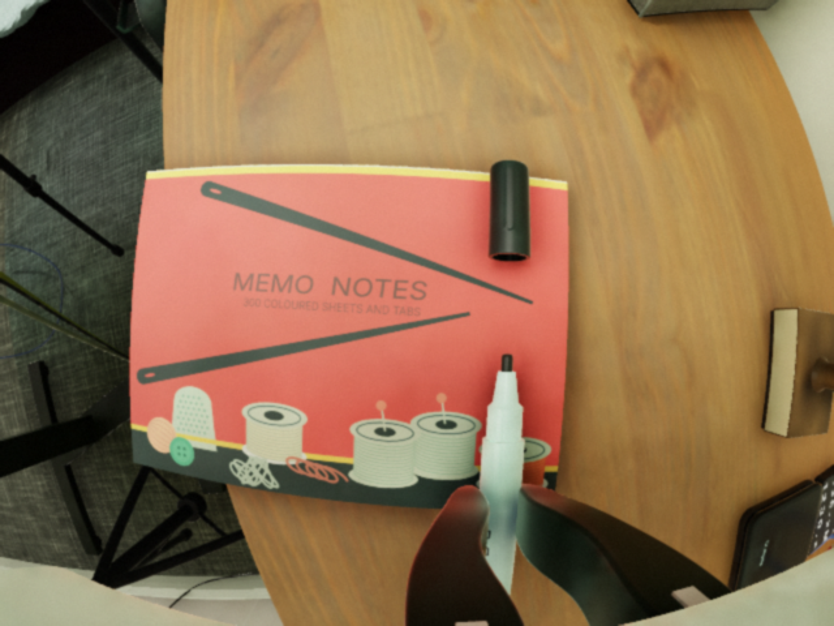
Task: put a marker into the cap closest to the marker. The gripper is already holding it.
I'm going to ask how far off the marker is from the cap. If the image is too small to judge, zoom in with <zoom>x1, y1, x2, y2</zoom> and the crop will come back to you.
<zoom>360, 190, 640, 470</zoom>
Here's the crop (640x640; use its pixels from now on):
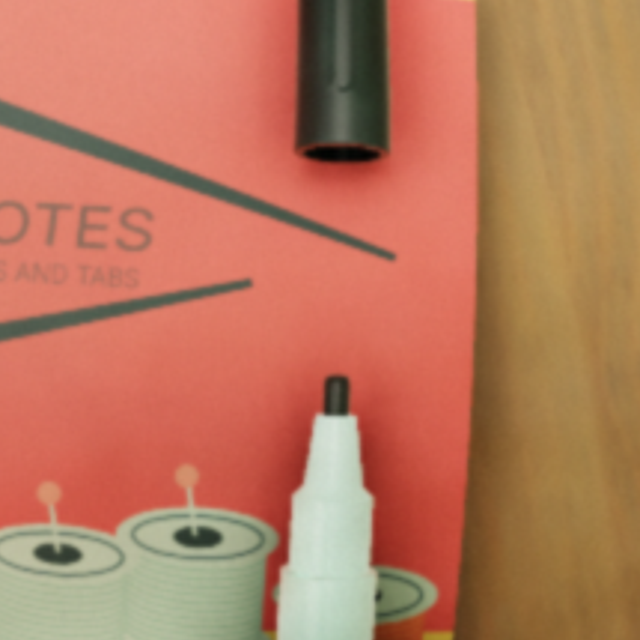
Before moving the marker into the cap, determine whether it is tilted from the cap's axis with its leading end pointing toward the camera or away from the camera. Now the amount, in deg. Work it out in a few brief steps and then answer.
If it were straight, the marker would be seen about 91° from end-on
It's seen about 90° from end-on
Its tail end leans 91 - 90 = 1° toward the camera, so its leading end points away from the camera
Answer: away, 1°
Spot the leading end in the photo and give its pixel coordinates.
[337, 374]
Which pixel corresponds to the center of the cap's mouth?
[341, 154]
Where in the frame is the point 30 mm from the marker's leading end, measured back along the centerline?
[328, 575]
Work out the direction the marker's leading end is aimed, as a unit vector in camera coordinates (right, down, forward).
[0.04, -1.00, 0.08]
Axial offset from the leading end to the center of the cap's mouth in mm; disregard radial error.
33.4 mm
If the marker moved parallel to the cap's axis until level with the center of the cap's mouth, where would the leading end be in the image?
[344, 151]
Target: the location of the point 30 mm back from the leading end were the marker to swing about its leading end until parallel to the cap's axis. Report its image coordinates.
[324, 575]
